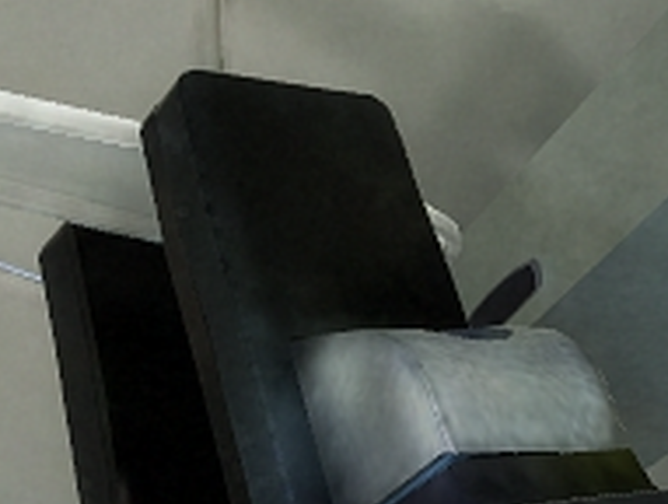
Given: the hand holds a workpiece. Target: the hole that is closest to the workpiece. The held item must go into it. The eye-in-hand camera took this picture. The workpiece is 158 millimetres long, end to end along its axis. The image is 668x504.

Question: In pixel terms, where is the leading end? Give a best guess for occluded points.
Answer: (454, 250)
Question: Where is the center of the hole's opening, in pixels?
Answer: (493, 311)
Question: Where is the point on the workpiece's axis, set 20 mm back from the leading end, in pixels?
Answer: (276, 211)
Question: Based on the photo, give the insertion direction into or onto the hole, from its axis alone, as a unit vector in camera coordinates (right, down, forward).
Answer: [0.91, 0.22, 0.36]
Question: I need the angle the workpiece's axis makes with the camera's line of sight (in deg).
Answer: 53°
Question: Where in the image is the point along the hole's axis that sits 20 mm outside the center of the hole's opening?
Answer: (316, 276)
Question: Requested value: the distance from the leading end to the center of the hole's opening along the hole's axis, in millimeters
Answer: 8.8 mm
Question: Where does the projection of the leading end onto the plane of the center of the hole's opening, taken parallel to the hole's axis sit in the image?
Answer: (532, 267)
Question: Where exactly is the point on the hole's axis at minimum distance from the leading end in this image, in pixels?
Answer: (418, 296)
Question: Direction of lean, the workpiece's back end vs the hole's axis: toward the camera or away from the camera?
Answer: Toward
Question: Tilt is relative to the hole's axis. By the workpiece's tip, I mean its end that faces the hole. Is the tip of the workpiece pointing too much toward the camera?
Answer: No
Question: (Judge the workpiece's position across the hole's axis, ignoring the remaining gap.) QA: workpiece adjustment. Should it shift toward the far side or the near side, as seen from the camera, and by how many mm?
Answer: Far side, 5.4 mm
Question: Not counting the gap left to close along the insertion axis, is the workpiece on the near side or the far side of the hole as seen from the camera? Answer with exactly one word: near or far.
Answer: near
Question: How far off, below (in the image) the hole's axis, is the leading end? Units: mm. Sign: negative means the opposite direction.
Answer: -5.0
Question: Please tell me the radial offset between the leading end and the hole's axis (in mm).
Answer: 7.4 mm
